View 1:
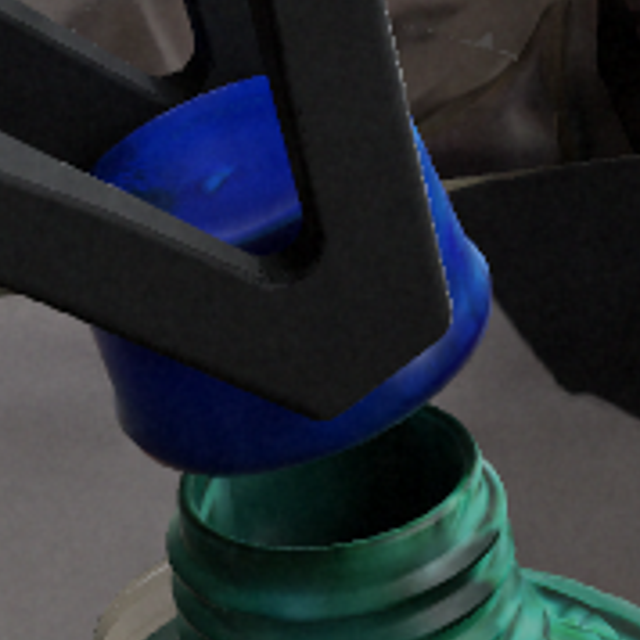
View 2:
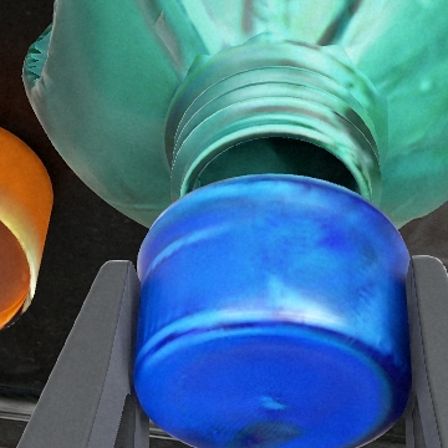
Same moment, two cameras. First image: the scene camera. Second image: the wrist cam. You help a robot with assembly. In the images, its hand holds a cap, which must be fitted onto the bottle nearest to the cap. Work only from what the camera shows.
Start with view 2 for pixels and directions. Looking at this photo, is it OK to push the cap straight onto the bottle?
Not yet. Tilt the cap's rear end 12° towards the camera, pivoting on its leading end. Then push it straight on.
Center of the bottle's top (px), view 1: (327, 470)
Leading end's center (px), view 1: (308, 357)
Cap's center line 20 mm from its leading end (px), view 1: (229, 171)
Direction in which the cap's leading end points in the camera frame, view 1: [0.35, 0.80, 0.49]
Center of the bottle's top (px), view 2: (275, 213)
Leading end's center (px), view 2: (273, 265)
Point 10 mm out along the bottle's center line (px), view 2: (275, 258)
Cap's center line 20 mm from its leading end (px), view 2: (271, 400)
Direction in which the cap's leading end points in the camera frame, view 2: [0.04, -0.75, 0.66]
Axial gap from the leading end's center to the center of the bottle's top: 12 mm
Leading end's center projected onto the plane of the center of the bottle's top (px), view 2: (273, 213)
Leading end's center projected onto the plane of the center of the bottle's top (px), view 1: (326, 468)
